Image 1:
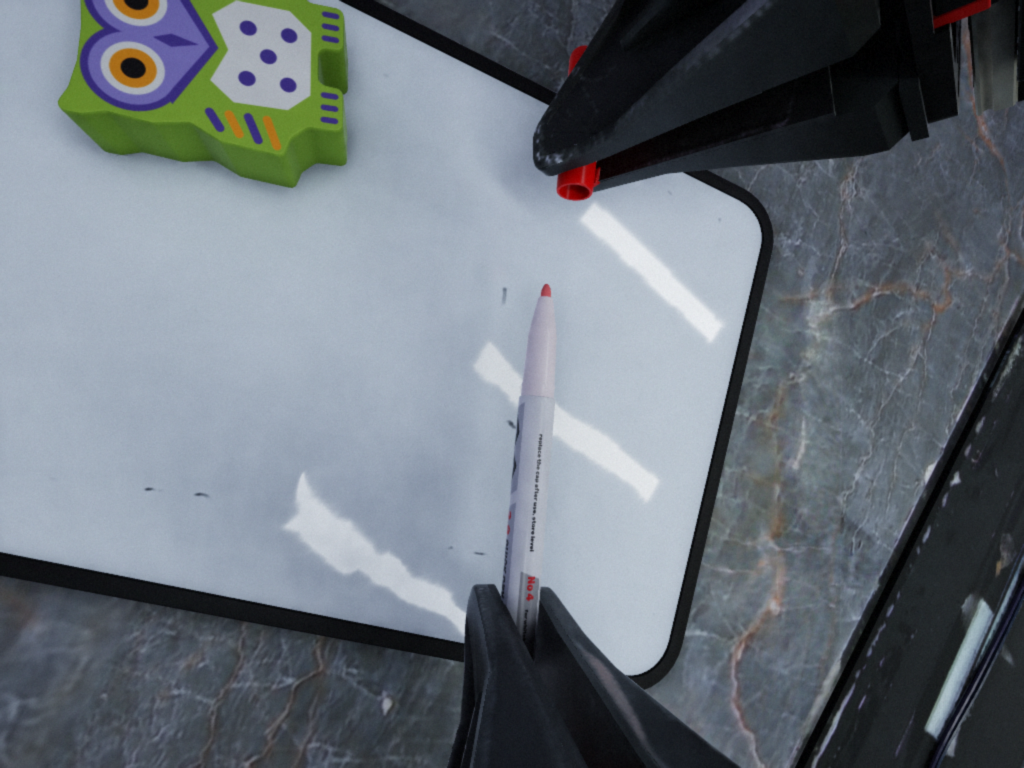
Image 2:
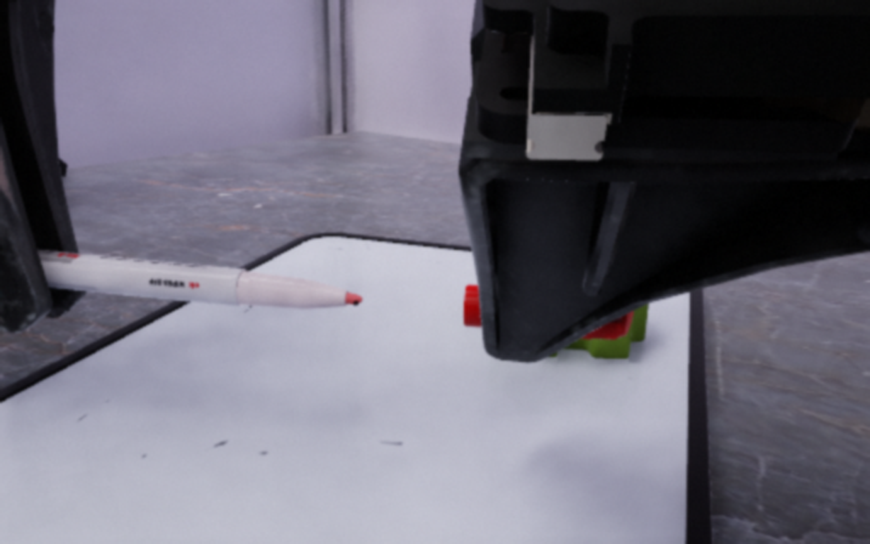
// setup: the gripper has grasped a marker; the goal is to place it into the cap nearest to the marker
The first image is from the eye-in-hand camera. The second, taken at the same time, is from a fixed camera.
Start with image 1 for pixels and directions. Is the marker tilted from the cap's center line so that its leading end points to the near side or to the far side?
Far side
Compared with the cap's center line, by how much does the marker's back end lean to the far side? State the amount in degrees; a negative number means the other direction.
-3
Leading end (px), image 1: [546, 284]
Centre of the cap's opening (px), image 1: [574, 192]
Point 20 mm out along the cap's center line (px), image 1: [567, 259]
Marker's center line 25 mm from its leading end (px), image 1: [539, 370]
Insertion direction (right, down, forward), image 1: [0.12, -0.99, 0.08]
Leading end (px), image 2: [362, 300]
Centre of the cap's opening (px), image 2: [465, 305]
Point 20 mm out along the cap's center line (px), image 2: [387, 301]
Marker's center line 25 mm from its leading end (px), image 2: [270, 291]
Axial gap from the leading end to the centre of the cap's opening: 27.8 mm
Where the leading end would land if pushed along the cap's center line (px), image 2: [467, 305]
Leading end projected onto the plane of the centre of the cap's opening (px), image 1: [557, 191]
